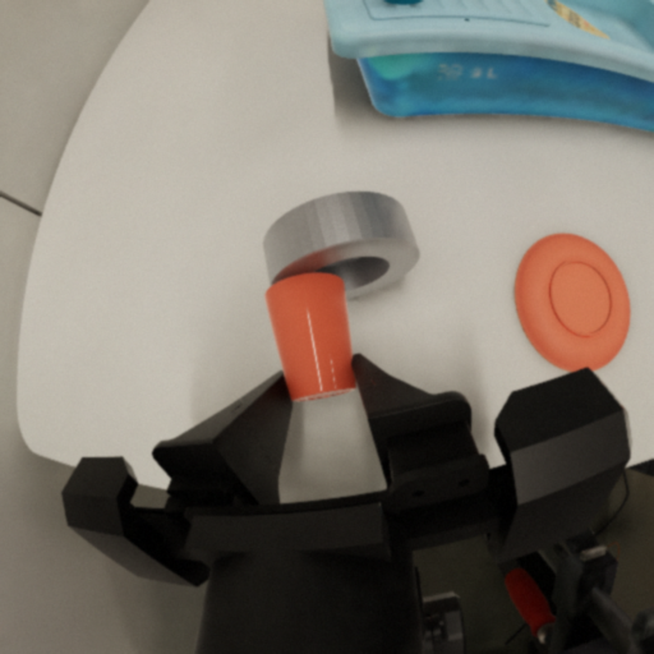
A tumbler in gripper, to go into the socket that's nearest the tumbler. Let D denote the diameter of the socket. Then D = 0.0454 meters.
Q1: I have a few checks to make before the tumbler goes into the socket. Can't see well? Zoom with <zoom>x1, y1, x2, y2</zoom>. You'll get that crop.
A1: <zoom>150, 170, 470, 490</zoom>
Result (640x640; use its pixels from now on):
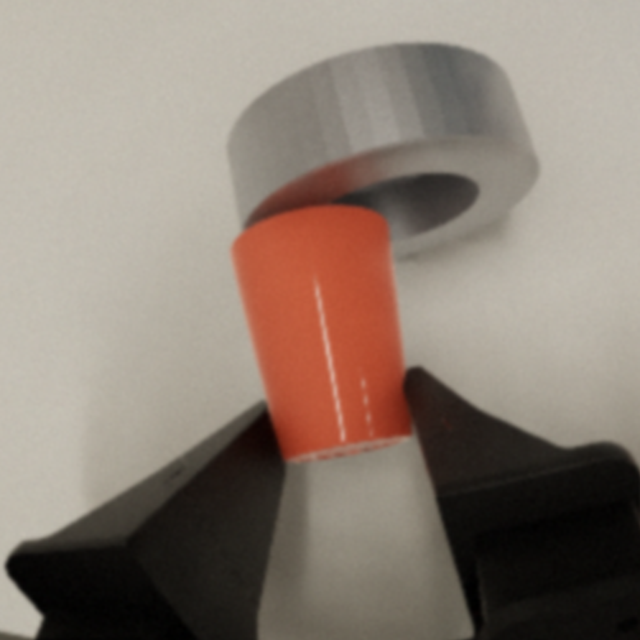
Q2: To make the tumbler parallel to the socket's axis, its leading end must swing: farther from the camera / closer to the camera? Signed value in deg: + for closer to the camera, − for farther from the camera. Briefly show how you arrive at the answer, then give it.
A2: If it were straight, the tumbler would be seen about 71° from end-on
It's seen about 67° from end-on
Its rear end leans 71 - 67 = 4° closer to the camera, so its leading end points farther from the camera
Answer: 4
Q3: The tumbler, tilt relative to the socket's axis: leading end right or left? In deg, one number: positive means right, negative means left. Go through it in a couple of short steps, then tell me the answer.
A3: Leading end at (309, 241)
50 mm back along its center line: (346, 437)
If it were straight, that would be at (352, 437)
The difference has a component of 5.7 px left
At about 4.22 px/mm, that's 5.7 / 4.22 = 1.4 mm
Its rear end leans asin(1.4 / 50) = 2° that way, so its leading end points right
Answer: 2
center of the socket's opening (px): (394, 213)
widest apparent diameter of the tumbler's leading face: 161 px
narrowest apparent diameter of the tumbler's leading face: 63 px
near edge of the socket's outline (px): (392, 178)
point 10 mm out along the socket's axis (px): (403, 249)
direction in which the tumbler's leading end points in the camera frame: [-0.19, -0.94, 0.28]
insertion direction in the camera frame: [-0.22, -0.95, 0.22]
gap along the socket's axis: 2.7 mm
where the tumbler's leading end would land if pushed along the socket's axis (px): (307, 232)
